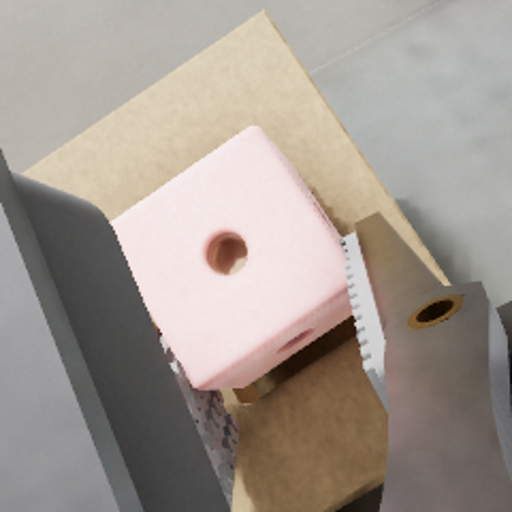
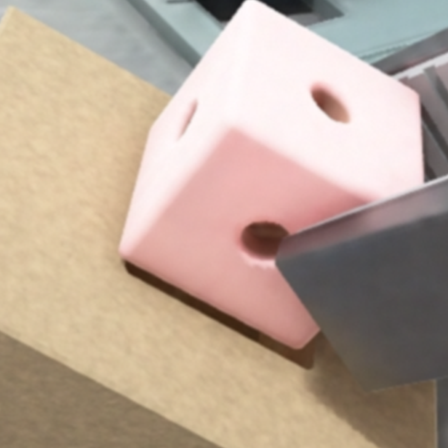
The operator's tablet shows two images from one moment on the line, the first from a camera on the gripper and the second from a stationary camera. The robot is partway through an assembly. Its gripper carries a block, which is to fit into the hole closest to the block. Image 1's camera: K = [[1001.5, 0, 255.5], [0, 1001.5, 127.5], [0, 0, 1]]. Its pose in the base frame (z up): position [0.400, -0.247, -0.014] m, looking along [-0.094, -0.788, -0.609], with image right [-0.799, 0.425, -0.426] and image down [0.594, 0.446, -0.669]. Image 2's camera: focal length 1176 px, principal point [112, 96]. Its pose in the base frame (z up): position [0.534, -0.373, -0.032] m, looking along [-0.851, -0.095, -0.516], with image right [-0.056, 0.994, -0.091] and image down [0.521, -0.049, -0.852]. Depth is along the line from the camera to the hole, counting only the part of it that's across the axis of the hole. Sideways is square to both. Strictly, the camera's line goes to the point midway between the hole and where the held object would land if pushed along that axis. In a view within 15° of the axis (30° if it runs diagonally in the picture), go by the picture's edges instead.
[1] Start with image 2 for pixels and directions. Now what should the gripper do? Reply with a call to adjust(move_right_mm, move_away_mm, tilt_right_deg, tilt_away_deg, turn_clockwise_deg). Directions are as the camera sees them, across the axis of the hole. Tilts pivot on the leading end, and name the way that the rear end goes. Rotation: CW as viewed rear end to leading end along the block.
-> adjust(2.6, 0.3, 0, -1, 1)
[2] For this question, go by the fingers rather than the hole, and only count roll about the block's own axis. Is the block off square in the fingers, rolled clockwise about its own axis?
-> no
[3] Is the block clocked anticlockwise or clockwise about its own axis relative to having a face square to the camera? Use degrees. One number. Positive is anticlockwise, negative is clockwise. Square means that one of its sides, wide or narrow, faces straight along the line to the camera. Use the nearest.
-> +20
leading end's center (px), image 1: [265, 272]
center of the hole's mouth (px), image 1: [270, 286]
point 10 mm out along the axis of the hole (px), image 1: [258, 281]
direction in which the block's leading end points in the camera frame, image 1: [0.21, 0.24, 0.95]
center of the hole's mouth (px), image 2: [232, 247]
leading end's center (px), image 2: [219, 235]
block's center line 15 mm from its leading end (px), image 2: [274, 171]
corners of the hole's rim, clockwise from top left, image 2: [160, 136], [325, 228], [312, 373], [122, 270]
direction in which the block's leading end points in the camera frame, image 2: [-0.46, 0.67, 0.58]
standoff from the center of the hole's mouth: 0 mm
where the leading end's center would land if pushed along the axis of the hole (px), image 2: [218, 237]
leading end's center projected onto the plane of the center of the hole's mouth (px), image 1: [266, 272]
